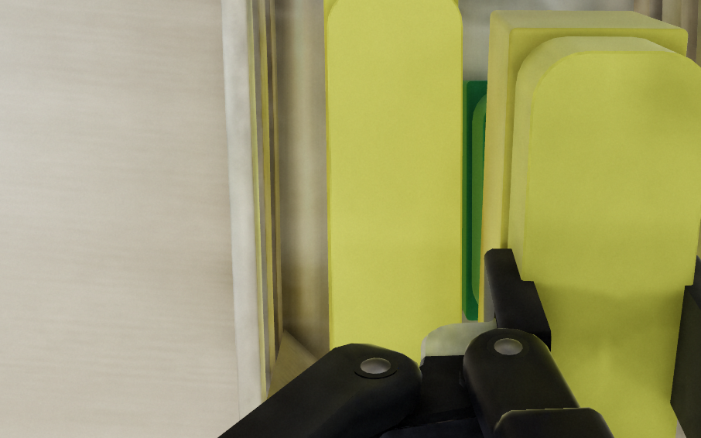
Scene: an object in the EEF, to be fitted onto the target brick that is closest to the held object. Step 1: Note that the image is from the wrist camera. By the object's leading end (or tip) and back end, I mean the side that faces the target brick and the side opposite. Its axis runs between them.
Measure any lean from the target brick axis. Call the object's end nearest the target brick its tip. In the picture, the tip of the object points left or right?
right

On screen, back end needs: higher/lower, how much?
Higher, 8.4°

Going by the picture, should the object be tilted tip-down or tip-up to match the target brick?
tip-down

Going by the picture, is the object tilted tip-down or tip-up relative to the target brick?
tip-up
